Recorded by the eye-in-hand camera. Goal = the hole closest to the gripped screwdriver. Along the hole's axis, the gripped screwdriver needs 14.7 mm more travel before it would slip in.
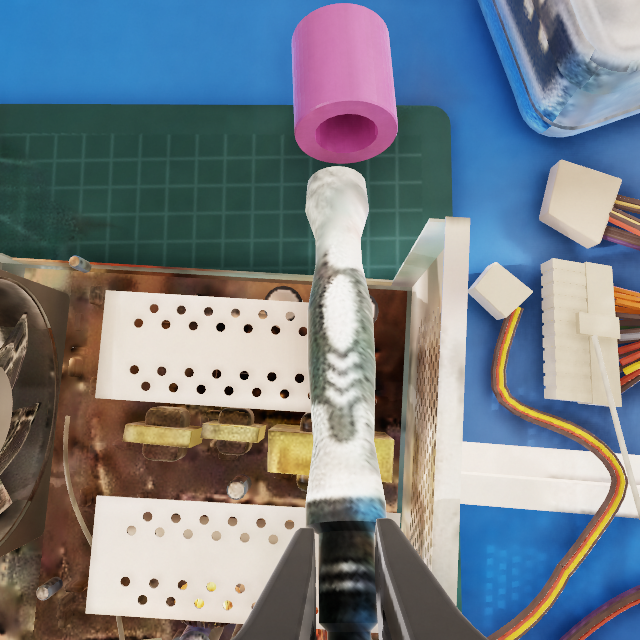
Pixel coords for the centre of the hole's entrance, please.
(346, 134)
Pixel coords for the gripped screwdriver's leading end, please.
(336, 183)
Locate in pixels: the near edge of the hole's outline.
(345, 113)
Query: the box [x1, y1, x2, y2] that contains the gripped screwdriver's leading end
[307, 164, 365, 201]
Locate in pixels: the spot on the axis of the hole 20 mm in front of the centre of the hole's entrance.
(350, 201)
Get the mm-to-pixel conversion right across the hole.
3.8
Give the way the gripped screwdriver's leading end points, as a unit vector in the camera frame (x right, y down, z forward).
[-0.01, -0.90, 0.44]
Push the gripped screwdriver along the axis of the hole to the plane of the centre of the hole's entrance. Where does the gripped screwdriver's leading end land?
(333, 135)
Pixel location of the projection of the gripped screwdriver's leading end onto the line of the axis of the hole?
(349, 182)
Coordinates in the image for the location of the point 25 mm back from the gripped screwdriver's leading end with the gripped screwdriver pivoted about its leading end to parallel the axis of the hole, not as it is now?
(341, 273)
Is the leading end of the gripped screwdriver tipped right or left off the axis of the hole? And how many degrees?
1° right
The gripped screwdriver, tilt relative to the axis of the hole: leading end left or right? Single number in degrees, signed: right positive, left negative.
1
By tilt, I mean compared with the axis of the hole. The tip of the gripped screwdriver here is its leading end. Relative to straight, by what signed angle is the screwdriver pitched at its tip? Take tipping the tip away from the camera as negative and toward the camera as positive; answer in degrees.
-7°
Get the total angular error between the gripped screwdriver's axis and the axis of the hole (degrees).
7
